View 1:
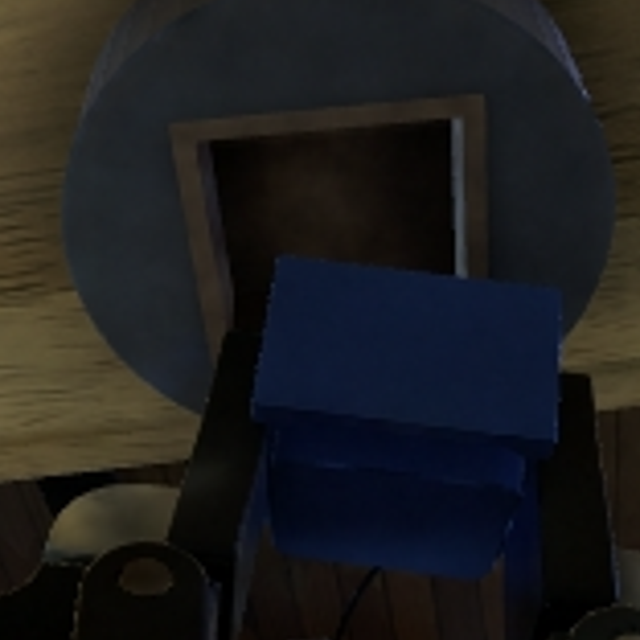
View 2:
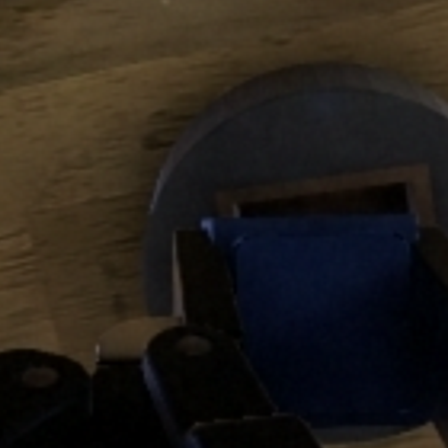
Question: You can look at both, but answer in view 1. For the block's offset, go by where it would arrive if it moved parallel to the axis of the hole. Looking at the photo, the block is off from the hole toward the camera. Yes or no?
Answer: No
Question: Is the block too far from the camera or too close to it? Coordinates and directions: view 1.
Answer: Too far from the camera, by 3.4 mm.
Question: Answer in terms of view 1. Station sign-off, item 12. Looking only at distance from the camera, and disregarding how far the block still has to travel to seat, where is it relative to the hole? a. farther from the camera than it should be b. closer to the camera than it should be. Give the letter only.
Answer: a
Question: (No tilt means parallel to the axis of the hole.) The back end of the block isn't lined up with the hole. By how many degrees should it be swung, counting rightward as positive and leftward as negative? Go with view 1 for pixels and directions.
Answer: +11°
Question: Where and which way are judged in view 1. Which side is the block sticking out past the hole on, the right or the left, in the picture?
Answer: right
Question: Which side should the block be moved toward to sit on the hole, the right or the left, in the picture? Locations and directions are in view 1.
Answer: left
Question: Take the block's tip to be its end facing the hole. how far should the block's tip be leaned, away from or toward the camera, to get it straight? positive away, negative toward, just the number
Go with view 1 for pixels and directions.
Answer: +20°
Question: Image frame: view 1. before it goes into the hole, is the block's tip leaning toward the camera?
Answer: yes
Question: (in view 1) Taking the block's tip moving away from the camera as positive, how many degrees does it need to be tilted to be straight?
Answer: 20°
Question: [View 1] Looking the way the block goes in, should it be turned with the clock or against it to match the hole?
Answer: Against it
